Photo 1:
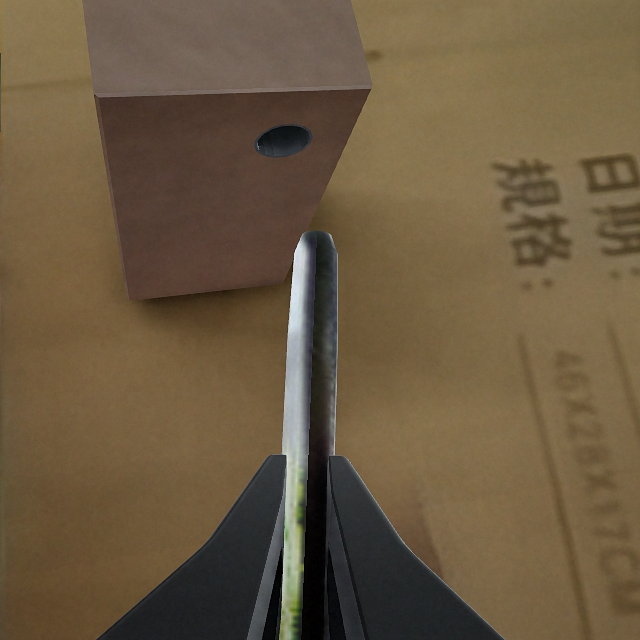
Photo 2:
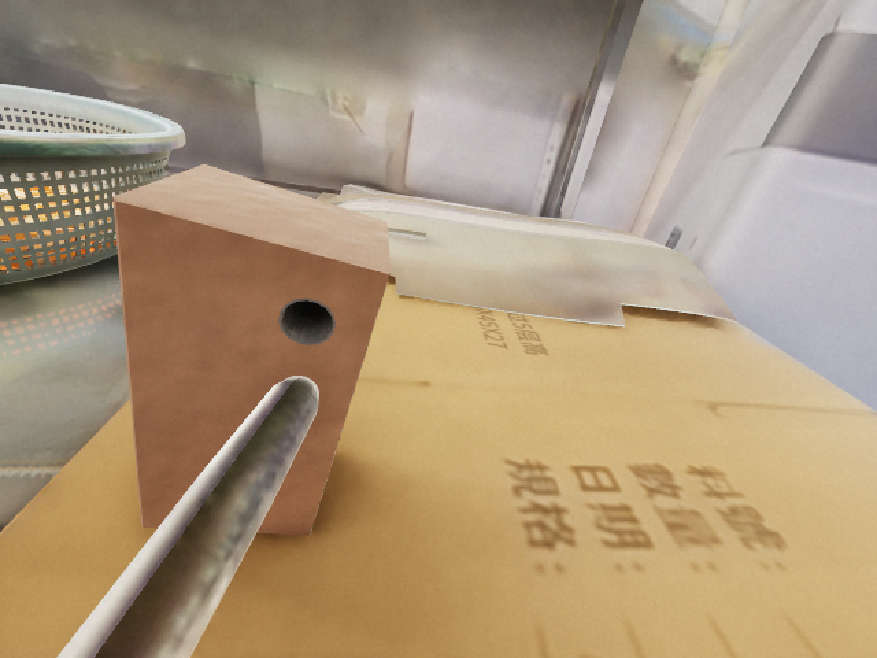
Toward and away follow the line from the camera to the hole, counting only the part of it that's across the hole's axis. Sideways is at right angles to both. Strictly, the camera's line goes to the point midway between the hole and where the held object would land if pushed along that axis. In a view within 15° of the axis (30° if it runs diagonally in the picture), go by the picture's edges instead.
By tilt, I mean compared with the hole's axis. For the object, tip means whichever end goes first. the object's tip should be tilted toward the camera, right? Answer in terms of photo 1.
yes
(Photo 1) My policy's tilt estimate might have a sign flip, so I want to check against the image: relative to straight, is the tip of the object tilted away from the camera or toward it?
The tip is tilted away from the camera.
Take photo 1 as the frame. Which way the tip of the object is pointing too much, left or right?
It points too much to the right.
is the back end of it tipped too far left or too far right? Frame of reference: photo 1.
left
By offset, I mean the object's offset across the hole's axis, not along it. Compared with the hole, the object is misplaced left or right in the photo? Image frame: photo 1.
Right
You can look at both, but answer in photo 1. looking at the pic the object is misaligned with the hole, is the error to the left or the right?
to the right
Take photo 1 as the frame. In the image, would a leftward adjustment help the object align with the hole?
Yes
